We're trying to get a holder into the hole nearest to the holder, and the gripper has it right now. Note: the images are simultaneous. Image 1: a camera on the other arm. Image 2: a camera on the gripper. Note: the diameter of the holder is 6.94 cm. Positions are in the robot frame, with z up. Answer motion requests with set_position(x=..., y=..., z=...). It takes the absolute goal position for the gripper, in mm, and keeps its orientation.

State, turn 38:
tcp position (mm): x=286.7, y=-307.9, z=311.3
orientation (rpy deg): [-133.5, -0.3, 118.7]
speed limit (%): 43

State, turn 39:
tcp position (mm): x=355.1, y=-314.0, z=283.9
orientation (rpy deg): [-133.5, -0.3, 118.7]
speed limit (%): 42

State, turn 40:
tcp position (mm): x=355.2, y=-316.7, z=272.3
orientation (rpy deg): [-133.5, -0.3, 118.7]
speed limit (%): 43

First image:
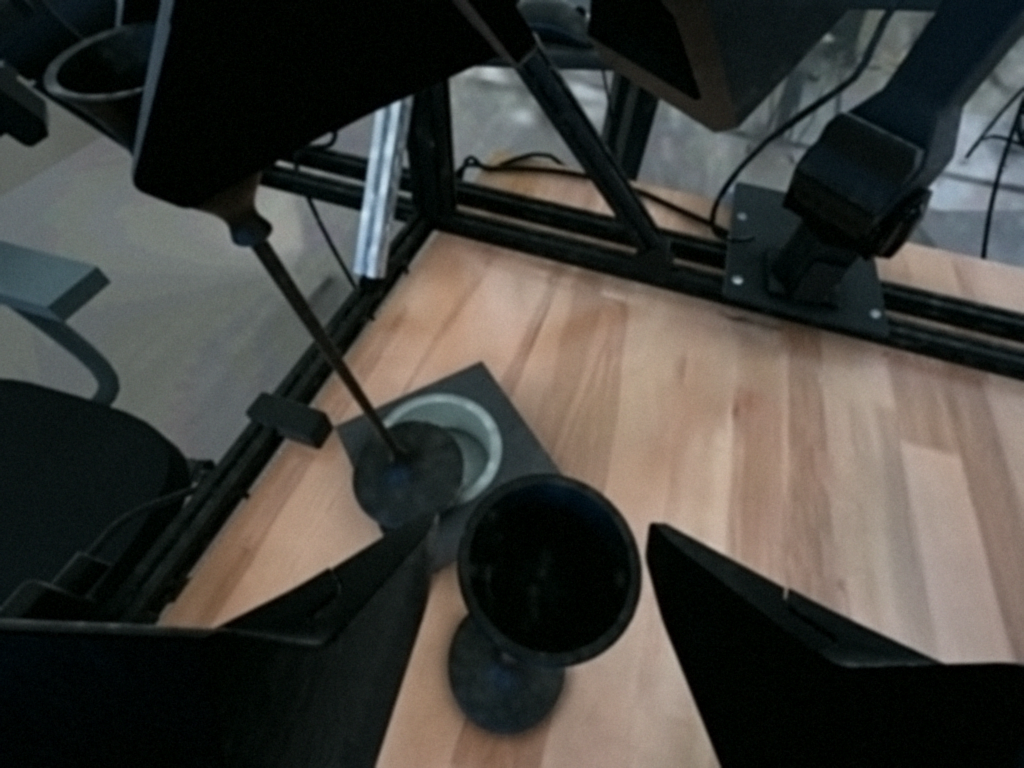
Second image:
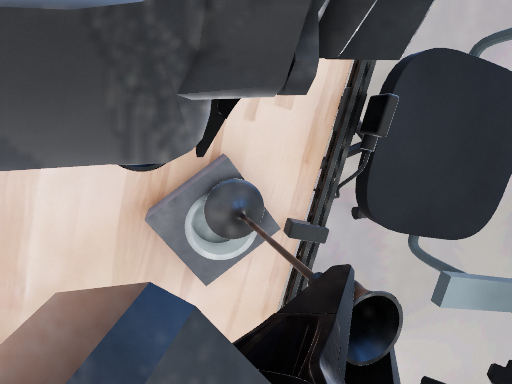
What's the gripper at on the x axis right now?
355.2 mm
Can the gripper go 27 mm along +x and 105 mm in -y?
set_position(x=382.2, y=-421.7, z=272.3)
